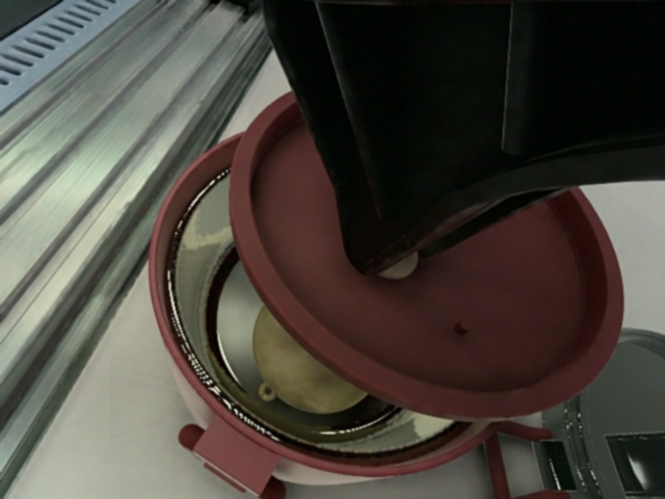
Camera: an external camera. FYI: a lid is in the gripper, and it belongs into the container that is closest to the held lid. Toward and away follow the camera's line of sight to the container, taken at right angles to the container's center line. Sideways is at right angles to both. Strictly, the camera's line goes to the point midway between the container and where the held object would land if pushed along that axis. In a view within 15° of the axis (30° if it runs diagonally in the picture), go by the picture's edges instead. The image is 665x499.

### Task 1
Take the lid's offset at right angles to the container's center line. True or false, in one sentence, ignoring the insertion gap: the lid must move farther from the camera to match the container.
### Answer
False, it must not move farther from the camera.
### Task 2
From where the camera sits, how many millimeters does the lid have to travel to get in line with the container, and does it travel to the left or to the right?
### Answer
13 mm, to the left
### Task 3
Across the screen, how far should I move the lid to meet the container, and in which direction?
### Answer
13 mm to the left
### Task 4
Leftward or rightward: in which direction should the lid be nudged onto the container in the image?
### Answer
Leftward
